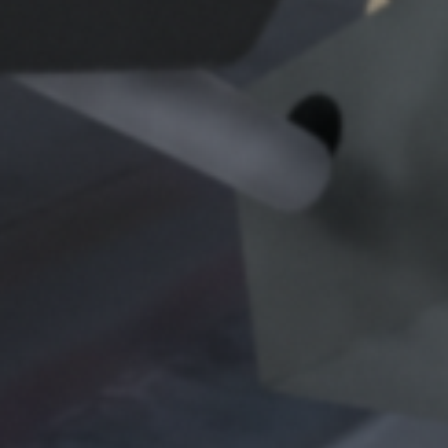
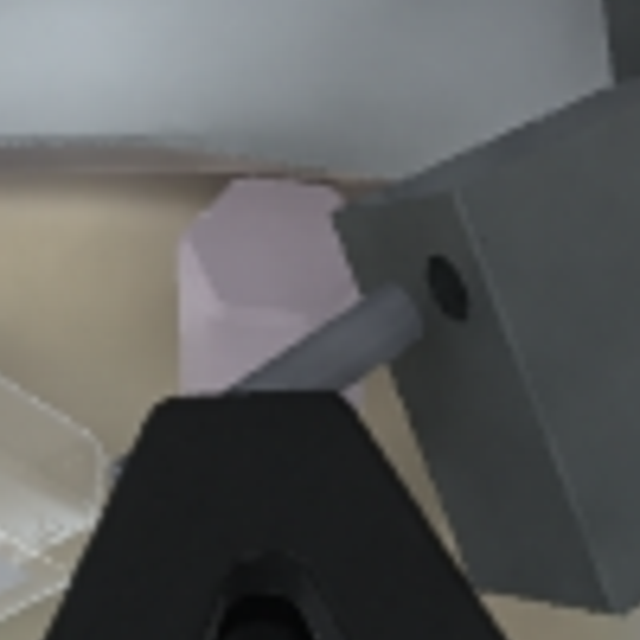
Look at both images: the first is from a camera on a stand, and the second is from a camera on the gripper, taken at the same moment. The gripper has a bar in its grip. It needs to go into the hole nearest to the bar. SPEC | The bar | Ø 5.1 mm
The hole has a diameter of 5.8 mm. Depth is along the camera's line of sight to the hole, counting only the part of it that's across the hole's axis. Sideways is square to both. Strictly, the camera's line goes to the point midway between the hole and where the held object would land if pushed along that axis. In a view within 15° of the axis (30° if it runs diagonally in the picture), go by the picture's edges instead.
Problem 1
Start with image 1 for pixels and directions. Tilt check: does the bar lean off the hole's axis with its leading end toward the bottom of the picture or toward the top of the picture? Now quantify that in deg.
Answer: Down, 5°

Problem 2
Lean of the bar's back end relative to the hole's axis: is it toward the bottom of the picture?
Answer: No

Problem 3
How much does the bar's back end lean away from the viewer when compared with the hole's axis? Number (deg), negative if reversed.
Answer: -4

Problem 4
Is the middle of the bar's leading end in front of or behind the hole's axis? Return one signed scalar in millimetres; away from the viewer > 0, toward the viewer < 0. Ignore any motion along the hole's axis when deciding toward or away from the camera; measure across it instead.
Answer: -3.3

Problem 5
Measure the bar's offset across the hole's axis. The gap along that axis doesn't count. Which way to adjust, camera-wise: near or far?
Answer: Far.
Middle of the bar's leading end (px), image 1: (300, 174)
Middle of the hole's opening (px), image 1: (310, 134)
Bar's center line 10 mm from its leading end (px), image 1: (165, 101)
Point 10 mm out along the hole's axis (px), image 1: (171, 70)
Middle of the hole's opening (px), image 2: (447, 288)
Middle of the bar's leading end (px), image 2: (404, 310)
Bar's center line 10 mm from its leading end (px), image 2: (307, 375)
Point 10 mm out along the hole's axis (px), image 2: (342, 340)
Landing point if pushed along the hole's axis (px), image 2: (425, 299)
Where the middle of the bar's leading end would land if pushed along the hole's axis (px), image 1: (327, 186)

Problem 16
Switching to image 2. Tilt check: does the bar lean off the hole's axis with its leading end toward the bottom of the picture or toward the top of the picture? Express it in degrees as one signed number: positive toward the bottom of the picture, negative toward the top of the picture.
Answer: -7

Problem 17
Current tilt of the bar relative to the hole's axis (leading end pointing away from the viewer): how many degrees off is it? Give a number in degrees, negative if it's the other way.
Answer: 1
